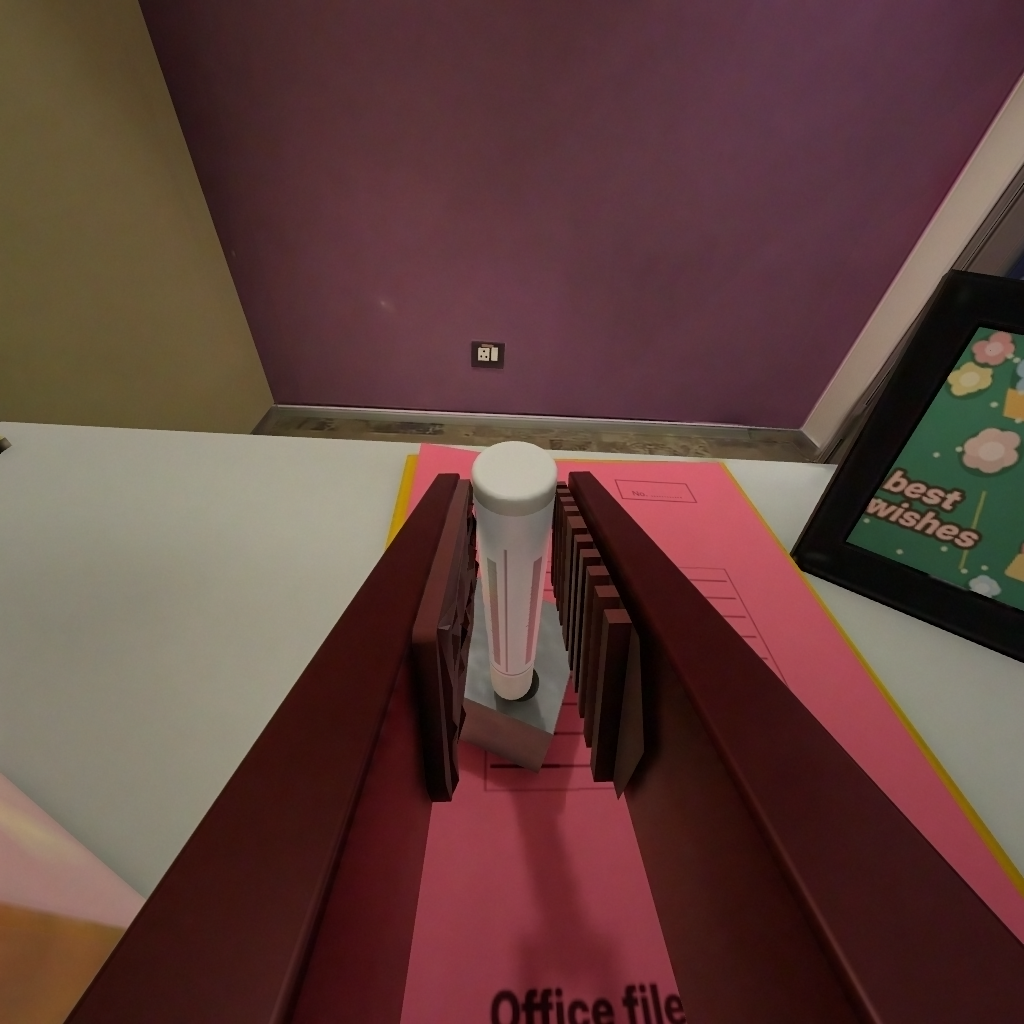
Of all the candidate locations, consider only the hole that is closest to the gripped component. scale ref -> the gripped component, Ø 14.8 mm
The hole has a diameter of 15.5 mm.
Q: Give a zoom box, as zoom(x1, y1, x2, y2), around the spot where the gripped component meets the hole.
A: zoom(410, 510, 620, 720)
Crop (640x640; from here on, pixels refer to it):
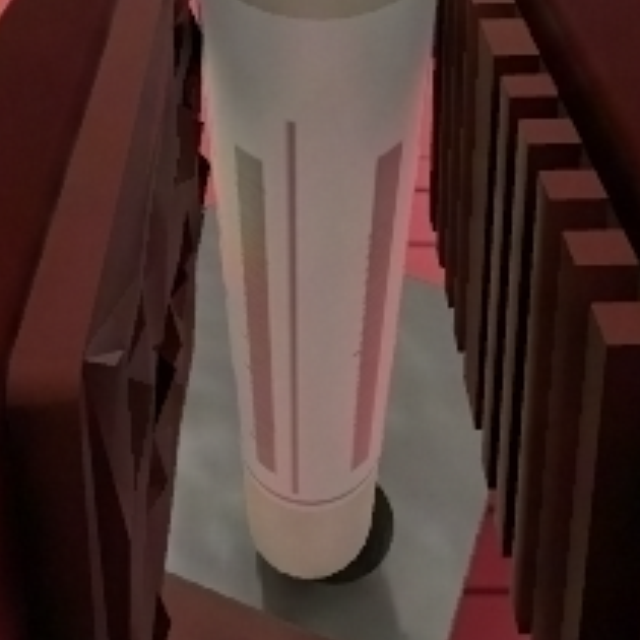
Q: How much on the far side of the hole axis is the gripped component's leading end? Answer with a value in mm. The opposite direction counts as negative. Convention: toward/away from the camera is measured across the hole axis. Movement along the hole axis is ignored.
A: -2
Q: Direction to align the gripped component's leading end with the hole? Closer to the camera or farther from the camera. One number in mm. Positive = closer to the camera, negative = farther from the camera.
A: -2
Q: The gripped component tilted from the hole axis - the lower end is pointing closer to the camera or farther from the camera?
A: farther
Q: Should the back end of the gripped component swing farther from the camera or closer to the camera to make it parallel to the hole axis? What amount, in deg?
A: farther, 8°
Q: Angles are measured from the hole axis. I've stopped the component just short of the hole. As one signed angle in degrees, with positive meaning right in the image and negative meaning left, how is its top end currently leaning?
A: -3°
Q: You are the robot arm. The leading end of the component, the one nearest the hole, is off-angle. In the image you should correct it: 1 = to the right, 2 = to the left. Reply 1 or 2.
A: 2
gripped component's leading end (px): (309, 515)
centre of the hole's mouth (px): (331, 520)
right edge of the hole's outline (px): (393, 533)
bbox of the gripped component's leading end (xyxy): [248, 454, 370, 580]
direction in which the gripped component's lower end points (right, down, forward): [-0.01, 0.64, 0.77]
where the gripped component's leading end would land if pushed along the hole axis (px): (306, 533)
